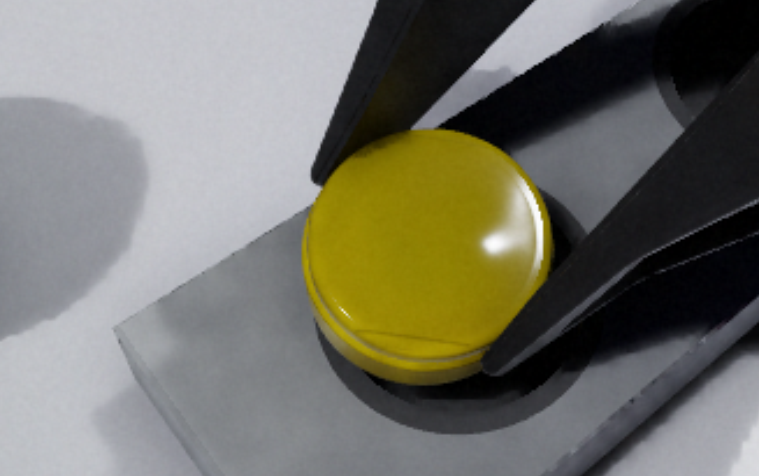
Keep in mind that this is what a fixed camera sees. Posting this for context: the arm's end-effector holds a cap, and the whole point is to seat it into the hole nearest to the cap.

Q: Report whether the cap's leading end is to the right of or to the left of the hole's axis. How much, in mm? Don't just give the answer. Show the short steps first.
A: Bottom at [425, 268], hole at [462, 291]
Gap along the axis ≈ 4.0 mm
Pushed straight in, it lands at [425, 278]
Its miss has a component of 38.0 px to the left
Scale that way ≈ 5.85 px/mm
Offset = 38.0 / 5.85 = 6.5 mm
Final answer: left, 6.5 mm
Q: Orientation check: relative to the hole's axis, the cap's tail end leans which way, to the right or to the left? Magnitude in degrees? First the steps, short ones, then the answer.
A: Bottom at [425, 268]
10 mm back along its center line: [430, 247]
If it were straight, that would be at [427, 240]
The difference has a component of 4.0 px to the right
At about 6.2 px/mm, that's 4.0 / 6.2 = 0.6 mm
Its tail end leans asin(0.6 / 10) = 3° that way, so its bottom points to the left
Final answer: right, 3°
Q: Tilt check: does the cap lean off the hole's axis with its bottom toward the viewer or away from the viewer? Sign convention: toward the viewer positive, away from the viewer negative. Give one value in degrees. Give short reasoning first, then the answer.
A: If it were straight, the cap would be seen about 27° from end-on
It's seen about 20° from end-on
Its tail end leans 27 - 20 = 7° toward the viewer, so its bottom points away from the viewer
Final answer: -7
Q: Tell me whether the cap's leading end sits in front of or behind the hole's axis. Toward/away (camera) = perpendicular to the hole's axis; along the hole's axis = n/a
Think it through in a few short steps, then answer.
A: Bottom at [425, 268], hole at [462, 291]
Gap along the axis ≈ 4.0 mm
Pushed straight in, it lands at [425, 278]
Its miss has a component of 11.0 px away from the viewer
Scale that way ≈ 5.31 px/mm
Offset = 11.0 / 5.31 = 2.1 mm
Final answer: behind
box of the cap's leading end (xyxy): [305, 161, 541, 385]
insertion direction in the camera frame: [-0.15, 0.60, 0.79]
